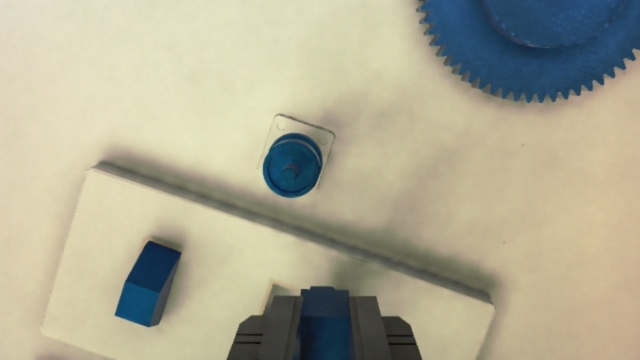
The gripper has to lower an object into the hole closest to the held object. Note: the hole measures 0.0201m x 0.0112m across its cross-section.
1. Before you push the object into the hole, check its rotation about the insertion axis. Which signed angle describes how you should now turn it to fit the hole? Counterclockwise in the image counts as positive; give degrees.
-19°
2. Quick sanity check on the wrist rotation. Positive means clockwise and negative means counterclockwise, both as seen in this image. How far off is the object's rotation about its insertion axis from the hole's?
-19°
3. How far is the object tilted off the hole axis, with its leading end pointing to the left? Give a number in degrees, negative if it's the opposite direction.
1
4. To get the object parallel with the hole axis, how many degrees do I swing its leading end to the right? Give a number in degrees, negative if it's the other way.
1
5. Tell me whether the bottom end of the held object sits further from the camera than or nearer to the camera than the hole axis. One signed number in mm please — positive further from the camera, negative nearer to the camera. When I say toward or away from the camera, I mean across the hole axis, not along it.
-6.0
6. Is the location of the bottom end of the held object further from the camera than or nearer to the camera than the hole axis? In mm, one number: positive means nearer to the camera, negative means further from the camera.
6.0
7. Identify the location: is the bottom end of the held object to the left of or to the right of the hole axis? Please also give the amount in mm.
right, 11.5 mm
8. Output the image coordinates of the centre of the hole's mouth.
[281, 323]
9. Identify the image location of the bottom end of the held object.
[325, 316]
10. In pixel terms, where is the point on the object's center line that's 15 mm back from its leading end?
[325, 340]
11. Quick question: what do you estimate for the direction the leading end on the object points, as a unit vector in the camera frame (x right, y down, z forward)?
[0.01, -0.19, 0.98]
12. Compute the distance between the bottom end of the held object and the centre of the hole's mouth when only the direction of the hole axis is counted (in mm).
6.5 mm
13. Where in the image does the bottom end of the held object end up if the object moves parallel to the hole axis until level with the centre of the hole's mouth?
[325, 307]
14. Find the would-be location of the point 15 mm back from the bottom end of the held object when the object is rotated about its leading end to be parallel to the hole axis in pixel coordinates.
[324, 340]
